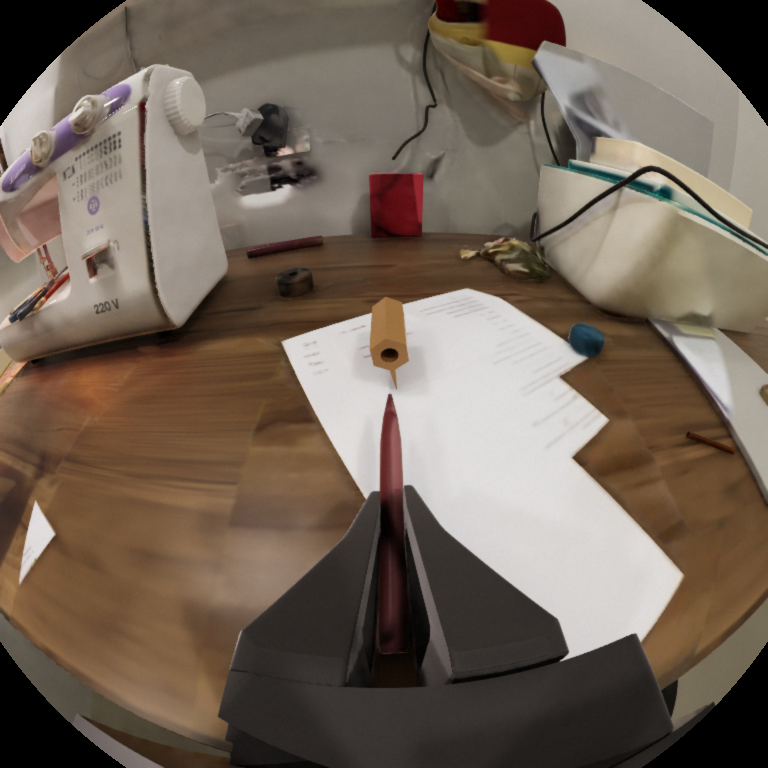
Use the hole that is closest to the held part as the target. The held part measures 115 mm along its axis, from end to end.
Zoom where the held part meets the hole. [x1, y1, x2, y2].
[330, 310, 450, 430]
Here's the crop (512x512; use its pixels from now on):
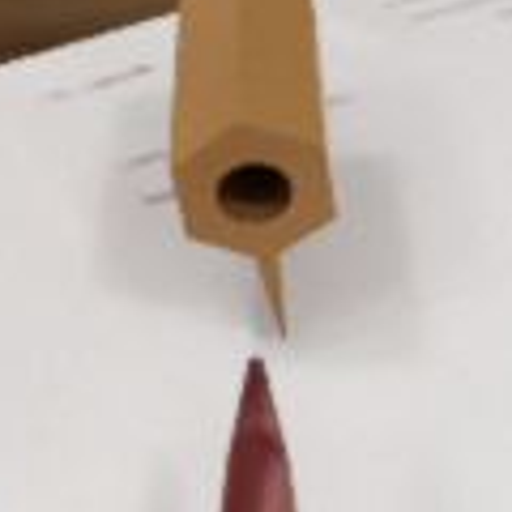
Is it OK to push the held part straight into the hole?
Yes. It's lined up and straight, so slide it straight in.
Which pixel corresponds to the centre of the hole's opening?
(254, 194)
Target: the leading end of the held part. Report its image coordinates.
(255, 360)
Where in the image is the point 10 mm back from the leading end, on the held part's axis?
(256, 422)
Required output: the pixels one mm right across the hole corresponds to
7.4
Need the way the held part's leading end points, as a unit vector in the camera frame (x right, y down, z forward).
[0.00, -0.67, 0.74]
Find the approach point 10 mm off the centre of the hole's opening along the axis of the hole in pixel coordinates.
(255, 240)
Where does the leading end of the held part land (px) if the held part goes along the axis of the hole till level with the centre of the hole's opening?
(252, 192)
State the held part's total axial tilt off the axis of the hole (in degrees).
0
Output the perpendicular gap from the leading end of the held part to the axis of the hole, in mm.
0
